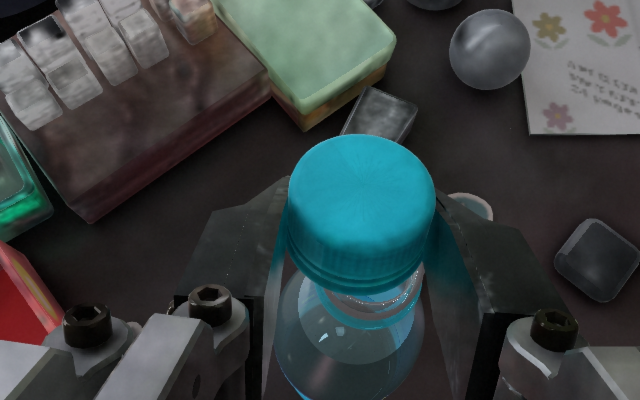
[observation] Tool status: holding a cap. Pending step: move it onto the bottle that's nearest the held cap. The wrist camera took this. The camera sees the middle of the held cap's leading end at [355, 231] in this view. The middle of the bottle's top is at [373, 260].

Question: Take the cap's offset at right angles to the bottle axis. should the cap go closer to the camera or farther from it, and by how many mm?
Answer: closer to the camera, 1.3 mm

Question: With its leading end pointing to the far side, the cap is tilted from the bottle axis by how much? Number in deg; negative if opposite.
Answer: -14

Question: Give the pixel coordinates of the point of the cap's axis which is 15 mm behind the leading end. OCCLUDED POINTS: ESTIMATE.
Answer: [362, 192]

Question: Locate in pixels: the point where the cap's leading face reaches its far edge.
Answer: [373, 177]

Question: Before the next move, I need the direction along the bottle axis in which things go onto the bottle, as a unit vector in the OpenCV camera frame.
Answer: [-0.01, 0.36, 0.93]

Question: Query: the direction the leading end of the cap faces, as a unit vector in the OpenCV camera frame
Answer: [-0.04, 0.57, 0.82]

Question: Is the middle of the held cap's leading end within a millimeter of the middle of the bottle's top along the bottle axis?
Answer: no

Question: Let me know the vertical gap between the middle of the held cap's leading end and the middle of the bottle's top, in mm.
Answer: 13.6 mm

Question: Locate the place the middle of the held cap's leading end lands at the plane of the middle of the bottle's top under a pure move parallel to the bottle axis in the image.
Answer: [351, 247]
